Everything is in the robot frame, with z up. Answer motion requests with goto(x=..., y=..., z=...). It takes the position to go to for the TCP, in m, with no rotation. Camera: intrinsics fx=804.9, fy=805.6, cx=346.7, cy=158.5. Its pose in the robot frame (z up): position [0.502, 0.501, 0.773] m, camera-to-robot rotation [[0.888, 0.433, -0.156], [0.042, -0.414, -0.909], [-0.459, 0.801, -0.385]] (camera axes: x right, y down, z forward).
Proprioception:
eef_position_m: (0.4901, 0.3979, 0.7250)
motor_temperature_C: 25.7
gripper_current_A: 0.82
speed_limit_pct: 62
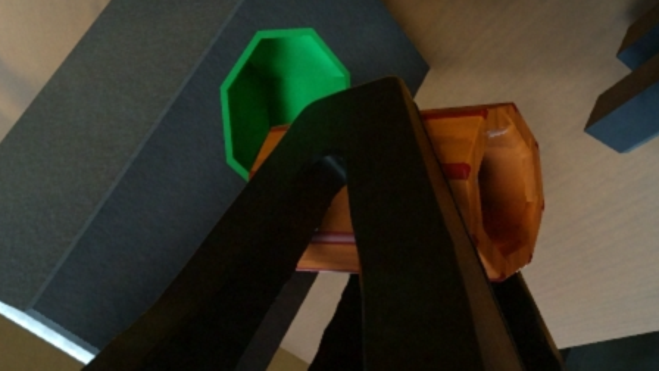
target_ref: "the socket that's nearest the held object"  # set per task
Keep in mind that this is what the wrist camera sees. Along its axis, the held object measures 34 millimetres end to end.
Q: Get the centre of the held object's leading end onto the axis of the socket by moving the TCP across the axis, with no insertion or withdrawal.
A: goto(x=0.4864, y=0.4023, z=0.7148)
